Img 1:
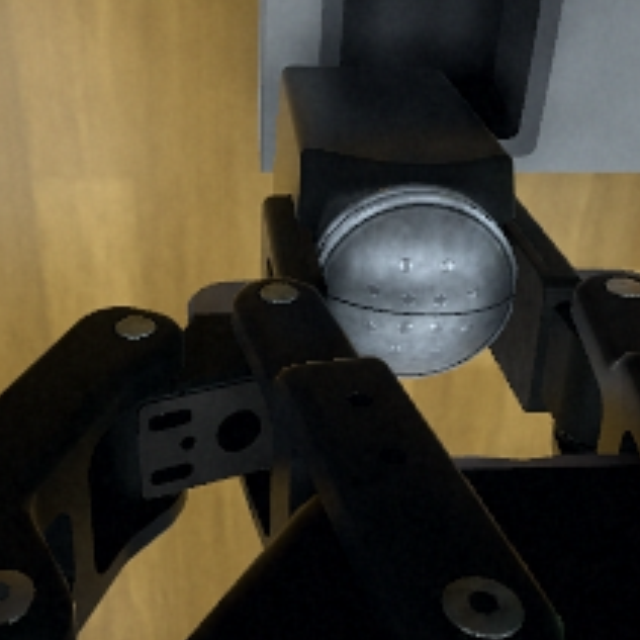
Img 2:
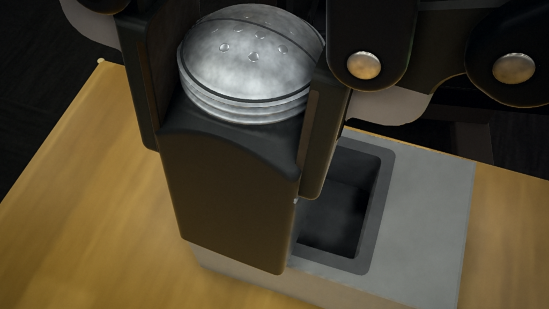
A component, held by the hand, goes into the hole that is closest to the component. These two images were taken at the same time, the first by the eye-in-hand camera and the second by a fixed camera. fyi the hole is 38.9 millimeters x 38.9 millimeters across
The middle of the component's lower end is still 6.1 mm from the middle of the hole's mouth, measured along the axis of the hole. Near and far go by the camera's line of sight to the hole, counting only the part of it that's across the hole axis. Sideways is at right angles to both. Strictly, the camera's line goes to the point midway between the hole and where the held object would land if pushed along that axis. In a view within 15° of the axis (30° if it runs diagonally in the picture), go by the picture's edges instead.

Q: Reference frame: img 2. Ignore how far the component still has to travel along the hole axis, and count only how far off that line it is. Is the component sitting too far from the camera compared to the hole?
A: No
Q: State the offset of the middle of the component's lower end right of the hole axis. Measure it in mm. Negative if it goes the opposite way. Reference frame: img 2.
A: -20.6
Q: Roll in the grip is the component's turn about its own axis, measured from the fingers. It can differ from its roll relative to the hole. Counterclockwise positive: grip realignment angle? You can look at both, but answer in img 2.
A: +2°
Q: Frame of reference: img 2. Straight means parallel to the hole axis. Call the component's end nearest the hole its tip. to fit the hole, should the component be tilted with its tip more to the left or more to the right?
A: right
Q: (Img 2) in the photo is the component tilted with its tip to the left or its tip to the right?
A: left
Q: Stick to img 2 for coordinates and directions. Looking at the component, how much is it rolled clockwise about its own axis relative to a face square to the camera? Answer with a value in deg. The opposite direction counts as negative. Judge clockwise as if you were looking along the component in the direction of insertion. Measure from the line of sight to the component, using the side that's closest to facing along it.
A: 22
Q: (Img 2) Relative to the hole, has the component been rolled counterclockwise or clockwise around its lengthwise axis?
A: clockwise
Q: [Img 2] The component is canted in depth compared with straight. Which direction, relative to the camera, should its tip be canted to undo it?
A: Away from the camera
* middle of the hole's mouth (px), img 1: [435, 55]
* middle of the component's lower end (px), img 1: [354, 142]
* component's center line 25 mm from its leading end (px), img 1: [373, 188]
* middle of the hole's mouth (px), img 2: [313, 189]
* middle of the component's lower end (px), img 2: [250, 213]
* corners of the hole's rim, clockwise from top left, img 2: [277, 129], [383, 157], [357, 261], [238, 224]
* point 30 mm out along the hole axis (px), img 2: [319, 142]
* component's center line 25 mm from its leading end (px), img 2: [251, 166]
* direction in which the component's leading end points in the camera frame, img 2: [-0.05, 0.60, 0.79]
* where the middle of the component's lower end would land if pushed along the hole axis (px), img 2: [251, 220]
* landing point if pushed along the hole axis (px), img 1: [352, 129]
